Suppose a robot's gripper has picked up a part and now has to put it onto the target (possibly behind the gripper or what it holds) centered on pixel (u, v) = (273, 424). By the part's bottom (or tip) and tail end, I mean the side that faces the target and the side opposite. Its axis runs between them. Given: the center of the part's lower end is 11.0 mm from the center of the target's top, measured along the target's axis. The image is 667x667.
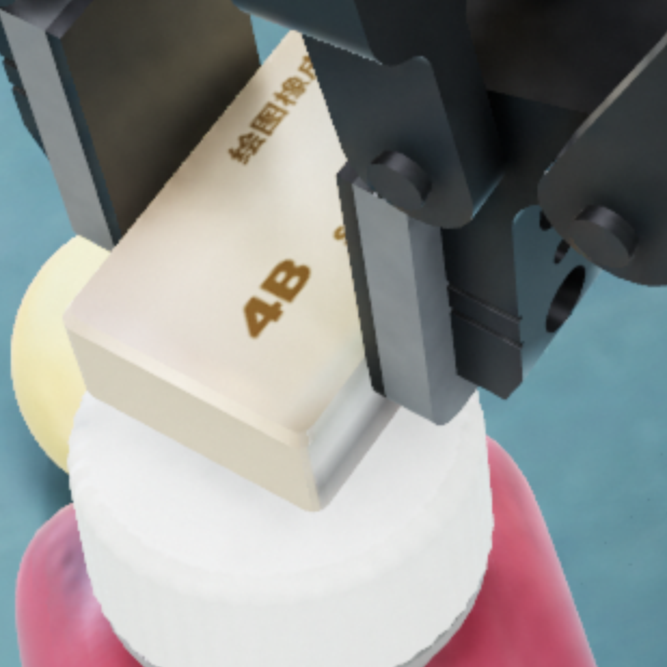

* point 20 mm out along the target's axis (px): (251, 278)
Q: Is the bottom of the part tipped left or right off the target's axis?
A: right
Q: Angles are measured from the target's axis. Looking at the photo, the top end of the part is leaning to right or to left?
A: left
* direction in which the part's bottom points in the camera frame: [0.09, 0.53, 0.84]
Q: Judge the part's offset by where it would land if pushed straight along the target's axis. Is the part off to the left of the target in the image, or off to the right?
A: It's off to the right.
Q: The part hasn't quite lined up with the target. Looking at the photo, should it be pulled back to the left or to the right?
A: It should be pulled back to the left.
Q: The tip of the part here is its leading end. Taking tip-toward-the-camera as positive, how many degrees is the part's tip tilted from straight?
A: -11 degrees
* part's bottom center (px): (329, 277)
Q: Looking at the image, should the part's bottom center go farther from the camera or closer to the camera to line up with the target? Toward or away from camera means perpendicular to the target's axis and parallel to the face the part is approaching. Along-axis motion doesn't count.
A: closer
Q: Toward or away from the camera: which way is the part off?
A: Away from the camera
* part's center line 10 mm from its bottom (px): (318, 219)
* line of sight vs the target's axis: 41°
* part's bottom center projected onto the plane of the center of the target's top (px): (339, 356)
